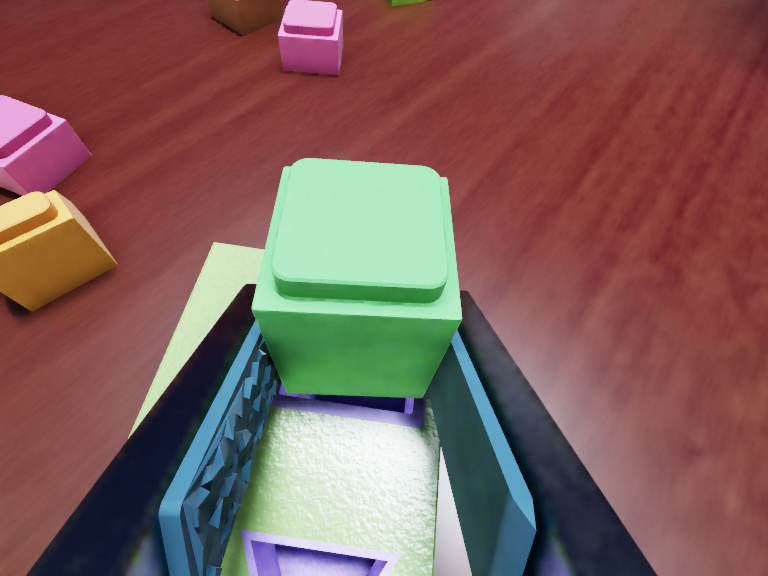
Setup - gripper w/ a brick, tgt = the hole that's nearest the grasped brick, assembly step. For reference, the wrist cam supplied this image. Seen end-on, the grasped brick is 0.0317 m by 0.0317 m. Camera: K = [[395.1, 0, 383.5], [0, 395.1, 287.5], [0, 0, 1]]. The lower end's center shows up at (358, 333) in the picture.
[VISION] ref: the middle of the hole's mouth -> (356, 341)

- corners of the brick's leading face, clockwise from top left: (302, 278), (418, 284), (423, 398), (285, 393)
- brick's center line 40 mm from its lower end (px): (363, 227)
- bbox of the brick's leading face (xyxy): [285, 278, 423, 398]
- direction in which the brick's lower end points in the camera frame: [-0.07, 0.54, 0.84]
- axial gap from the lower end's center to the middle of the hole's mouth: 3.6 mm
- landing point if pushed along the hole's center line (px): (358, 339)
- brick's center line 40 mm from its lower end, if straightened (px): (359, 236)
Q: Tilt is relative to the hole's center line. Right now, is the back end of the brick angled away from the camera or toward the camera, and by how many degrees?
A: Away from the camera, 3 degrees
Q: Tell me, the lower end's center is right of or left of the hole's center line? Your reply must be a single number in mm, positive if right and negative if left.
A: +0.4
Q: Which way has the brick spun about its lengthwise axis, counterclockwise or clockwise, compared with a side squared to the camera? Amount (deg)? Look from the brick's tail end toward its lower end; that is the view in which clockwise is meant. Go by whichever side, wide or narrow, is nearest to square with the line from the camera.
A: clockwise, 1°
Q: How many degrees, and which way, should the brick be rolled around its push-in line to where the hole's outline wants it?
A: 6° clockwise.
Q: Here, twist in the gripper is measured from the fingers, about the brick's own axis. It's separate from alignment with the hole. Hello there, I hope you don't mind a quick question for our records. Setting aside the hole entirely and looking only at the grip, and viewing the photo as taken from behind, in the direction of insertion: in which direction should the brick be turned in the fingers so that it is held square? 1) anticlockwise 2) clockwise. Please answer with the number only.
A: 1
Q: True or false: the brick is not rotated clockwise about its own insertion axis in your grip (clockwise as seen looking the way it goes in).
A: False
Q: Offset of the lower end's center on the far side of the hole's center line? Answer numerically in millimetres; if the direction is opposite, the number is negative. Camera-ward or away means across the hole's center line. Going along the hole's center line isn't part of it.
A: +0.6
